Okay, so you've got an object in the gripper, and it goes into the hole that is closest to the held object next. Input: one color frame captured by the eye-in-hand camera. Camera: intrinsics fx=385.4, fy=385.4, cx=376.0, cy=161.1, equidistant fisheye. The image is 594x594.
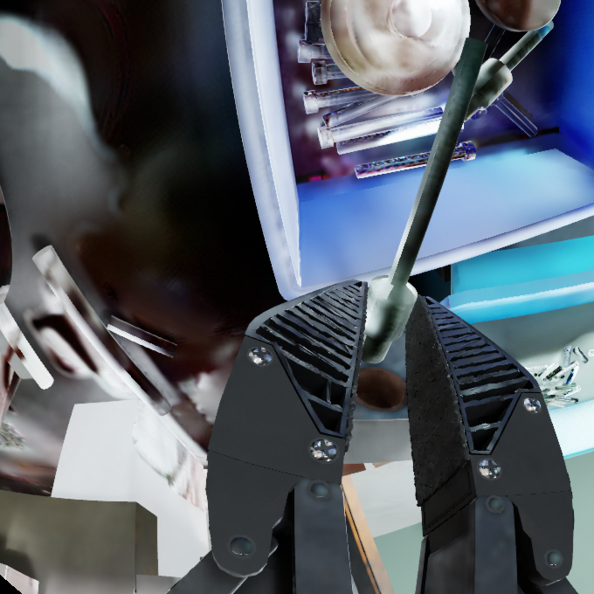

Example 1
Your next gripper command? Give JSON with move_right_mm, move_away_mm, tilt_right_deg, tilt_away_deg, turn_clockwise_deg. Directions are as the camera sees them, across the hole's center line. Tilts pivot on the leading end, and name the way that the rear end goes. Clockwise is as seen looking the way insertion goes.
{"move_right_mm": 7.7, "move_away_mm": -7.9, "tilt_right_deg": -1, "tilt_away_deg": 2, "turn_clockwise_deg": 0}

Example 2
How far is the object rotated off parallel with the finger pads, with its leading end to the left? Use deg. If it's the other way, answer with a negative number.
-1
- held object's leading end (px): (369, 352)
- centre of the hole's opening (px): (378, 388)
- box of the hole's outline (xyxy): [352, 369, 404, 407]
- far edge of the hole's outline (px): (384, 371)
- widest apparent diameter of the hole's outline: 54 px
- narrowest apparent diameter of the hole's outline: 36 px
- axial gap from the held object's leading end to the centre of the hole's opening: 8.0 mm
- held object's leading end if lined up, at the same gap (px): (385, 373)
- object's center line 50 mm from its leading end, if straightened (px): (411, 233)
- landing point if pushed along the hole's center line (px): (364, 367)
